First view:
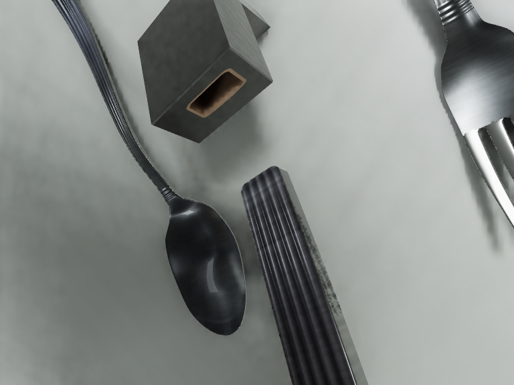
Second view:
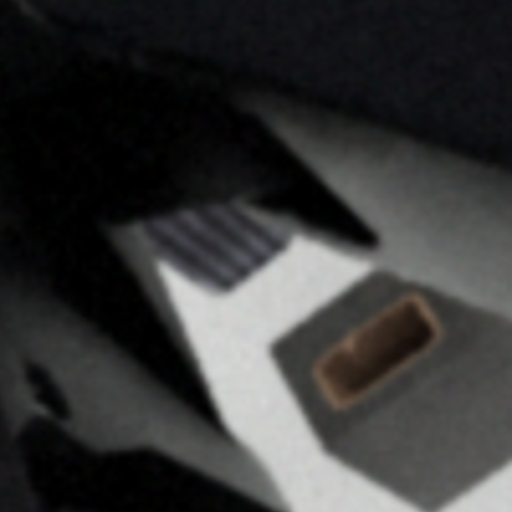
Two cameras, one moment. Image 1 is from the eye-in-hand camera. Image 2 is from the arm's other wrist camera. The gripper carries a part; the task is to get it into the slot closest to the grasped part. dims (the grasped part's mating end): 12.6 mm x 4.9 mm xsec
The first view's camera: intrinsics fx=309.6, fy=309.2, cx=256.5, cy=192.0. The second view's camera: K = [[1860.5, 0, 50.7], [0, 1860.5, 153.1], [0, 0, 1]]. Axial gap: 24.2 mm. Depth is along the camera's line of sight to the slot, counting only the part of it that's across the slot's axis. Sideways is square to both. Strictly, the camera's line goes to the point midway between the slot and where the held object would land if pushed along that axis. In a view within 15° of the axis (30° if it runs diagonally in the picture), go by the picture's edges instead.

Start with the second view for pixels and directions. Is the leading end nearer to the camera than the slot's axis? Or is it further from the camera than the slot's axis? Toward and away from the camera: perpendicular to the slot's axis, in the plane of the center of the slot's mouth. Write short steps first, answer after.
The second view: leading end at [250, 257], slot at [376, 351]
The first view: leading end at [262, 177], slot at [216, 95]
Let g be the gap along the axis, d the offset away from the second view's camera, and s the offset downward in the second view
s ≈ -0.2 mm
In the second view it looks 17.2 mm out along the axis: 0.49 g + 0.87 d = 17.2
In the first view it looks 20.1 mm out along the axis: 0.73 g + 0.4 d - 0.56 s = 20.1
Solving: g = 23.9 mm, d = 6.3 mm
So: Further

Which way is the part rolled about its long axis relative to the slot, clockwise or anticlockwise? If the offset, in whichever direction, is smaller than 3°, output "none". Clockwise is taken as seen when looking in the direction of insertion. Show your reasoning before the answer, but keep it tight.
Across its leading end, its midline runs from [209, 288] to [291, 225]
Matched to the slot, that would run from [209, 287] to [292, 226]
So it's rolled about 1° anticlockwise
So: none
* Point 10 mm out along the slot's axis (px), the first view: [225, 125]
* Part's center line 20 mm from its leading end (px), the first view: [288, 261]
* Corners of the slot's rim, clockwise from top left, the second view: [315, 363], [411, 295], [438, 338], [340, 407]
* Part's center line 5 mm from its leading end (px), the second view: [230, 240]
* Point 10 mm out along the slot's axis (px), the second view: [340, 325]
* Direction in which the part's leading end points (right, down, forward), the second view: [0.53, 0.40, 0.75]
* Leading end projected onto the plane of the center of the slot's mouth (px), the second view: [341, 323]
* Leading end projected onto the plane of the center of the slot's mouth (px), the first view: [236, 99]

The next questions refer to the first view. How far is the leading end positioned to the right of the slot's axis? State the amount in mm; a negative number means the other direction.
4.7
